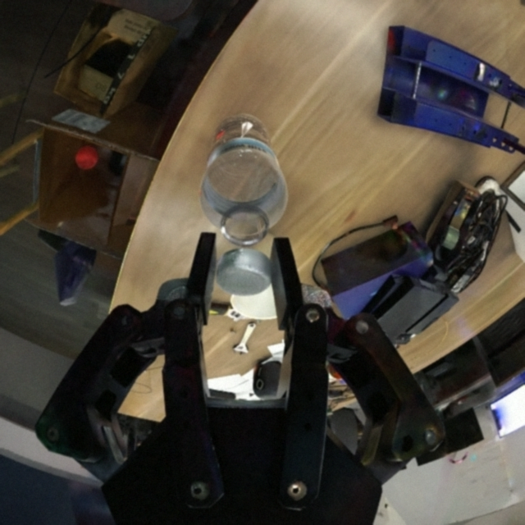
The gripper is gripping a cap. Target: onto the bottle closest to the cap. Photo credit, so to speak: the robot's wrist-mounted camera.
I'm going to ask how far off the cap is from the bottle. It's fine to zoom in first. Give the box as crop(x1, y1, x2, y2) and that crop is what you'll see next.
crop(180, 180, 300, 300)
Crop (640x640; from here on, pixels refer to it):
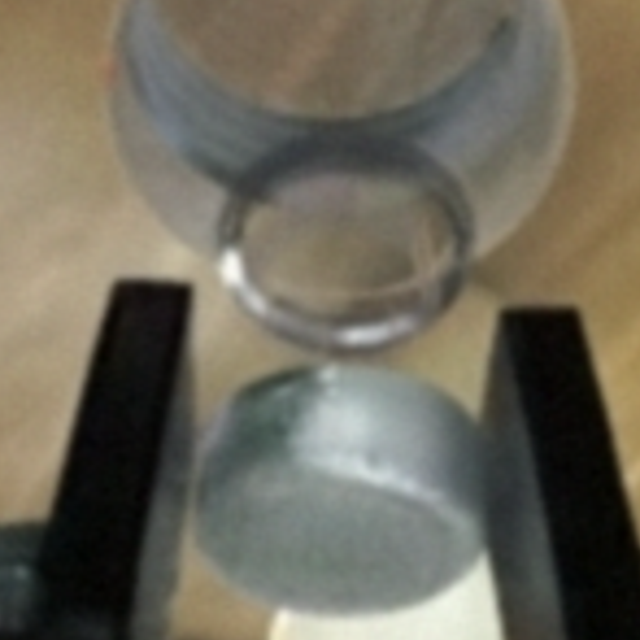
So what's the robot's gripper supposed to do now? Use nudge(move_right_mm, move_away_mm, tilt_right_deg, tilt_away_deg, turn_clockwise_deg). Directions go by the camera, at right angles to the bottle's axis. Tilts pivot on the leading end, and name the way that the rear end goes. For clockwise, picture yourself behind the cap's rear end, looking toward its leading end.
nudge(0.4, 4.1, 1, -11, 0)
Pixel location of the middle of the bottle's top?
(342, 296)
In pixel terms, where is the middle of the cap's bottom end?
(341, 451)
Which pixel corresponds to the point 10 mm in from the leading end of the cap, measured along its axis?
(342, 546)
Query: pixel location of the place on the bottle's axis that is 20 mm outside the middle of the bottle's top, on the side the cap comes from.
(345, 425)
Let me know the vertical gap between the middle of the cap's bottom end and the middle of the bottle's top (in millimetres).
28 mm
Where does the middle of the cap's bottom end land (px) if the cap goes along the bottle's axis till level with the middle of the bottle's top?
(338, 266)
